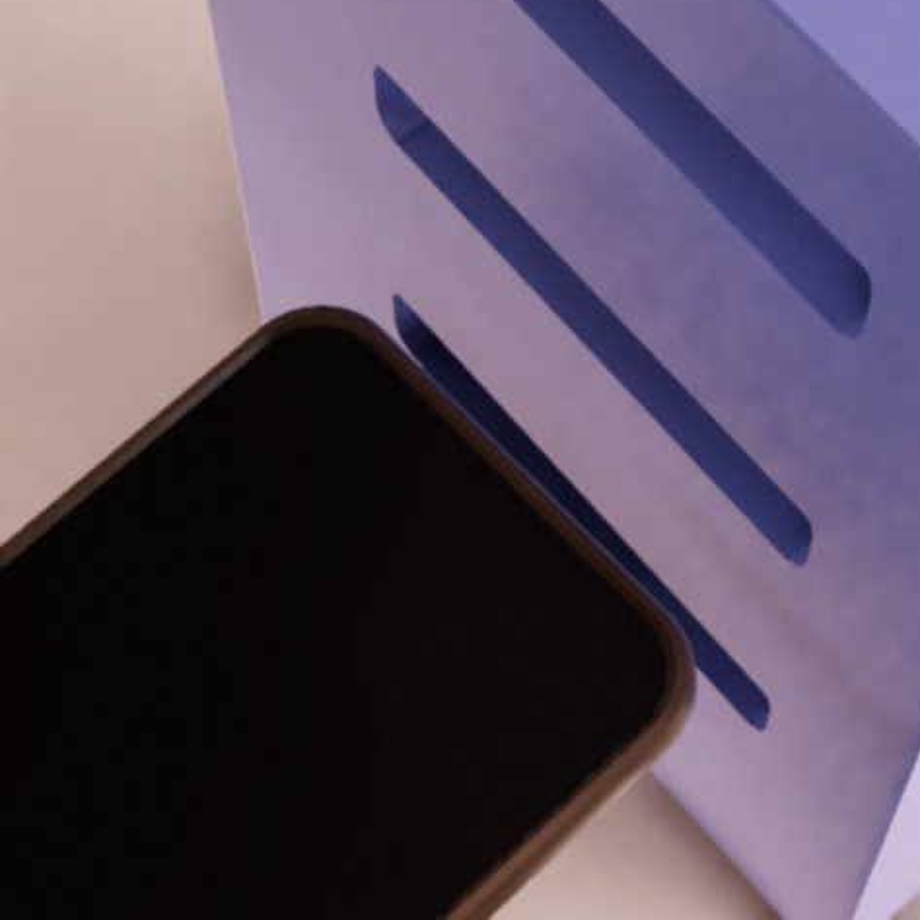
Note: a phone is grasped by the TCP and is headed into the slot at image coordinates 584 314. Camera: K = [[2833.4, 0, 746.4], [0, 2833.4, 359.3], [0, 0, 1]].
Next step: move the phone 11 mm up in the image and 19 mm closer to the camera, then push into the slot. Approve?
Not yet. Swing the phone's tail end 4° up in the image and 4° closer to the camera, pivoting on its leading end. Then make that move, and slide it straight in.

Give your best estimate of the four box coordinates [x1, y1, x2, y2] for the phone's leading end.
[357, 302, 701, 653]

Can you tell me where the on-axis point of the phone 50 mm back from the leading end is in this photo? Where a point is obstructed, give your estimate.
[220, 747]

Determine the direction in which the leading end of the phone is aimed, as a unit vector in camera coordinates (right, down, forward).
[0.72, -0.65, 0.27]

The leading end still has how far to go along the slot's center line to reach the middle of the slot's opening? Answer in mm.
13 mm

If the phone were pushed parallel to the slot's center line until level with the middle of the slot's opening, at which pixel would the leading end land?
[604, 415]
